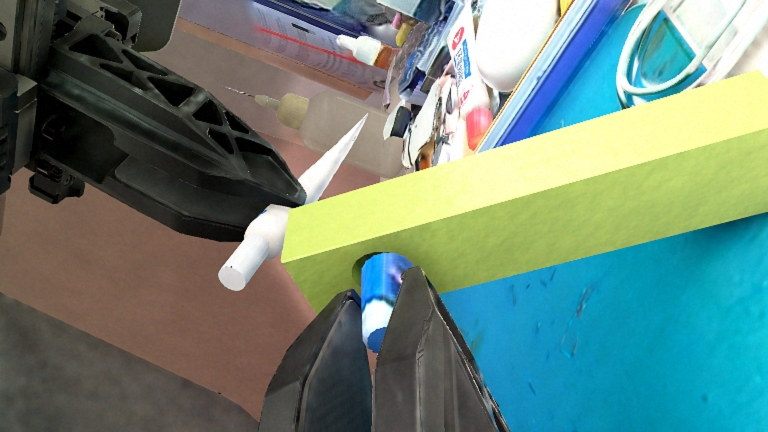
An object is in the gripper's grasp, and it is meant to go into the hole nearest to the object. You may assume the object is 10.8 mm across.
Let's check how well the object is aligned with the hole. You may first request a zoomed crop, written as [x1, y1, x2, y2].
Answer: [270, 150, 490, 370]
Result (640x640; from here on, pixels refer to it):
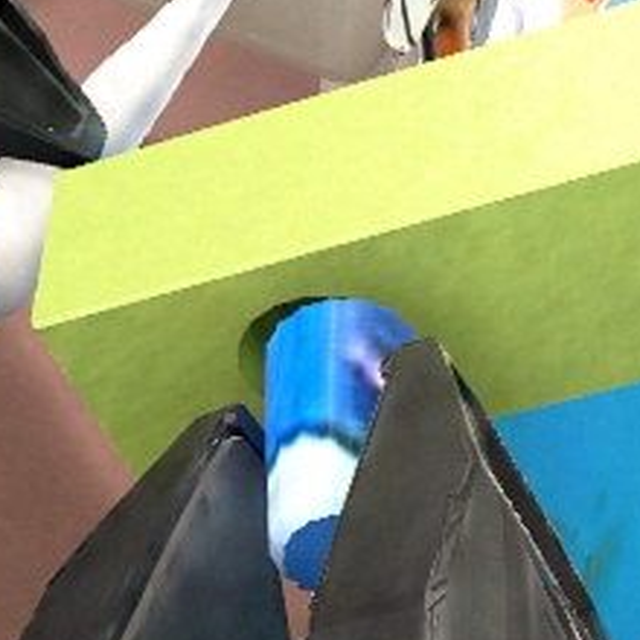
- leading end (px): (344, 355)
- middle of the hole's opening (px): (322, 357)
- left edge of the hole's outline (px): (236, 357)
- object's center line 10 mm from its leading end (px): (343, 454)
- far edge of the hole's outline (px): (322, 415)
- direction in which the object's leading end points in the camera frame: [0.01, -0.58, 0.82]
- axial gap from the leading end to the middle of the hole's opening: 5.4 mm
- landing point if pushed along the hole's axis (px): (343, 300)

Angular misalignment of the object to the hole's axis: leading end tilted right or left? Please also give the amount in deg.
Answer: right, 1°

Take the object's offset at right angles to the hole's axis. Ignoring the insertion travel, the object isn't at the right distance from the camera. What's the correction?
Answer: Move it farther from the camera.

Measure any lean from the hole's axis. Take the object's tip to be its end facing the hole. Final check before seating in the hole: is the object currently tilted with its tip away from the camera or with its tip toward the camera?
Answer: It is tilted with its tip 5° away from the camera.
